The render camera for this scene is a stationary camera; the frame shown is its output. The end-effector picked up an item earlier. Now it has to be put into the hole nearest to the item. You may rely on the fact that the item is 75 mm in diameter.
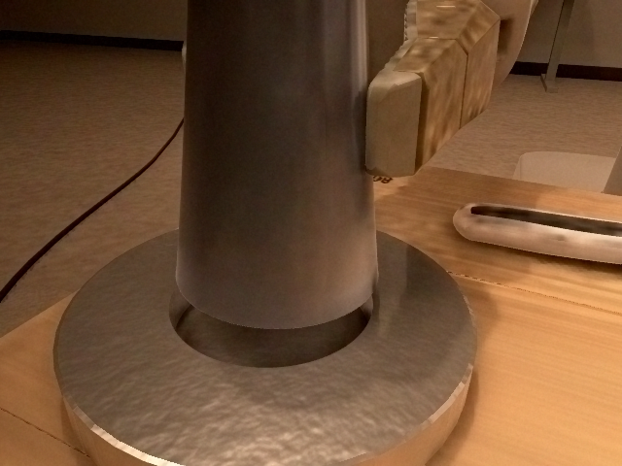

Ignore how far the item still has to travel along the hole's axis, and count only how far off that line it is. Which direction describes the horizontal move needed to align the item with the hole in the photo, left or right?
Left
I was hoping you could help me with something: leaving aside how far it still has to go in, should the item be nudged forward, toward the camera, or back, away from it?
forward
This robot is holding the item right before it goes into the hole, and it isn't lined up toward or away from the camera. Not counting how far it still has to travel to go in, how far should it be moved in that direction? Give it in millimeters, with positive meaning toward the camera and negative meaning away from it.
+3.4 mm
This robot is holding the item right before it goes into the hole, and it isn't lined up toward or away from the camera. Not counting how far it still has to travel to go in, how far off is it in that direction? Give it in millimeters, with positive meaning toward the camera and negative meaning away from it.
-3.4 mm
